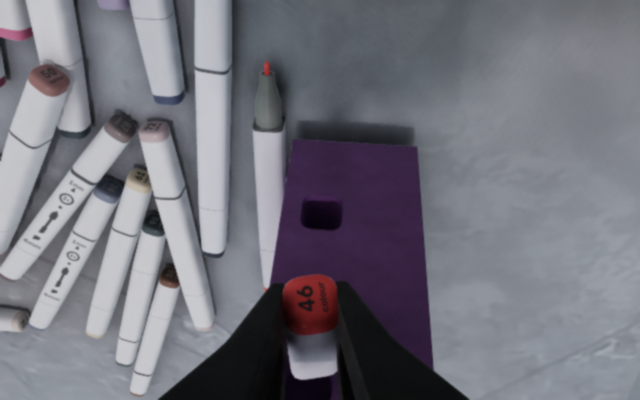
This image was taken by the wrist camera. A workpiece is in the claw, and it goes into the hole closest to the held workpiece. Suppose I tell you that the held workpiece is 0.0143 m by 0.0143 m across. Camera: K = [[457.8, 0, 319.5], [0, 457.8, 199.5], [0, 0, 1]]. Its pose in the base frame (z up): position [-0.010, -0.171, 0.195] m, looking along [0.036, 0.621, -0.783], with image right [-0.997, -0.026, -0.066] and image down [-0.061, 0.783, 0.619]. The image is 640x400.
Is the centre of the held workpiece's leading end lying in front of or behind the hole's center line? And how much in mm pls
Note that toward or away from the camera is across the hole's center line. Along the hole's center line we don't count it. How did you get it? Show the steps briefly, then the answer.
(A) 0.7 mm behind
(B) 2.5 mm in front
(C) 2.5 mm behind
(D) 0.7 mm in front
Leading end at [313, 353], hole at [306, 376]
Gap along the axis ≈ 14.1 mm
Pushed straight in, it lands at [313, 368]
Its miss has a component of 8.2 px away from the viewer
Scale that way ≈ 3.24 px/mm
Offset = 8.2 / 3.24 = 2.5 mm
Answer: C

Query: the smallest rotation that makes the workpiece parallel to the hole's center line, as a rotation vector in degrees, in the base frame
[1, 0, -1]

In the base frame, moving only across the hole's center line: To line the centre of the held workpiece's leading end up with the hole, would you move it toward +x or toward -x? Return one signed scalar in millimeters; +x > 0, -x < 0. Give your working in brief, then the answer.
Move to the right ≈ -2.1 mm, along [-0.99, -0.03, -0.11]
Move away from the viewer ≈ -2.5 mm, along [0.11, -0.24, -0.96]
x: -2.1 × -0.99 + -2.5 × 0.11 = 1.8 mm
Answer: 1.8

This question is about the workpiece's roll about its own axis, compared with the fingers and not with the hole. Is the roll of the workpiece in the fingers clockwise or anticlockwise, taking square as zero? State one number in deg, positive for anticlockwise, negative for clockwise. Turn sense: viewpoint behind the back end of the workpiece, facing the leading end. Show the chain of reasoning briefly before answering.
Across its leading end, its midline runs from [289, 356] to [337, 349]
Square in the fingers, that would run from [288, 353] to [337, 352]
So it's rolled about 7° anticlockwise
Answer: 7

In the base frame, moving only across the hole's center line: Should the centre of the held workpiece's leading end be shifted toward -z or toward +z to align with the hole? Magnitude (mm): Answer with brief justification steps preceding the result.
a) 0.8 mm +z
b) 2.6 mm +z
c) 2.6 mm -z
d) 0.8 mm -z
Move to the right ≈ -2.1 mm, along [-0.99, -0.03, -0.11]
Move away from the viewer ≈ -2.5 mm, along [0.11, -0.24, -0.96]
z: -2.1 × -0.11 + -2.5 × -0.96 = 2.6 mm
Answer: b

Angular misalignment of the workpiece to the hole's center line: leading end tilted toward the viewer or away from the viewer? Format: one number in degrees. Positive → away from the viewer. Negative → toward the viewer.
1

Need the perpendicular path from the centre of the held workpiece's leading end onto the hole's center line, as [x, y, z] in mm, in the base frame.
[1.8, 0.7, 2.7]

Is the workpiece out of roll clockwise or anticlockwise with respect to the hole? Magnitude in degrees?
13° anticlockwise

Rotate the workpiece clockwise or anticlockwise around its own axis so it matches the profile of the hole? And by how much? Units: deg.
13° clockwise
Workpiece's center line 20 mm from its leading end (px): [312, 327]
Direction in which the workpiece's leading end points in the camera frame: [0.00, 0.60, 0.80]
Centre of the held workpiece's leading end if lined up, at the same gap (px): [306, 362]
